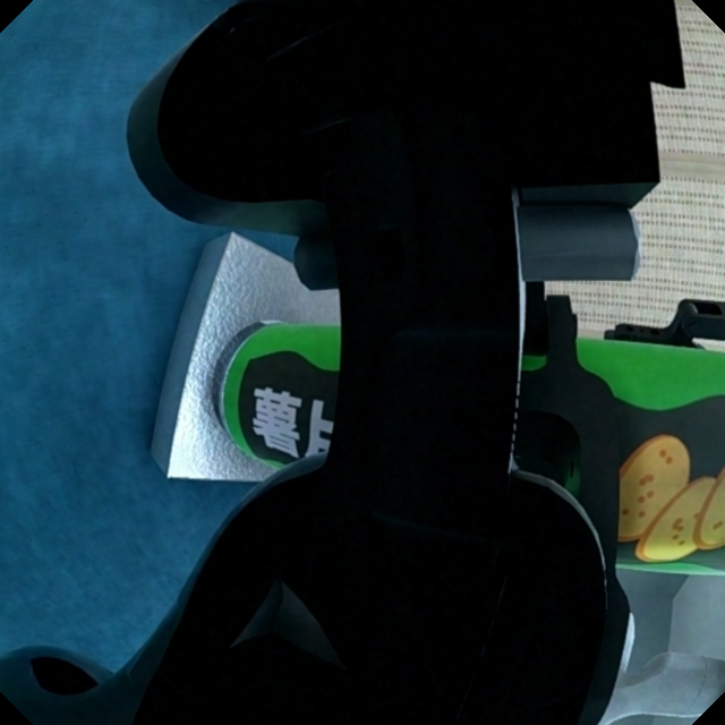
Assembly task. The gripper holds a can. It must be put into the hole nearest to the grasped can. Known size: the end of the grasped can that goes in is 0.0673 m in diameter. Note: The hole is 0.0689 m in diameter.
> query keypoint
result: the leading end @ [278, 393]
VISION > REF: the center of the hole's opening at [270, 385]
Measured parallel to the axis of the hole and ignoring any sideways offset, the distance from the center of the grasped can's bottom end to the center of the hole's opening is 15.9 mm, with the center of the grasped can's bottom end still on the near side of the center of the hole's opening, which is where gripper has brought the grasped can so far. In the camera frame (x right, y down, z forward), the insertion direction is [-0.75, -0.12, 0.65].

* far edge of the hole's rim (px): [315, 400]
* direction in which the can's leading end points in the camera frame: [-0.82, -0.09, 0.57]
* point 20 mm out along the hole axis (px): [293, 392]
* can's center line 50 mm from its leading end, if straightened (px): [354, 417]
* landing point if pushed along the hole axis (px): [260, 387]
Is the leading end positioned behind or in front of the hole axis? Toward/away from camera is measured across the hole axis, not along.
in front
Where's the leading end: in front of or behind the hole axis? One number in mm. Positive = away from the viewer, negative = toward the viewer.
-5.7
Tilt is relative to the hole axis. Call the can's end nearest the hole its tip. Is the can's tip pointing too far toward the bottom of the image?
Yes
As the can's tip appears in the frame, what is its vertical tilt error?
Tip tilted down
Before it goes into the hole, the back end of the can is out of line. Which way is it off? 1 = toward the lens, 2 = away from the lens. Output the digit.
2
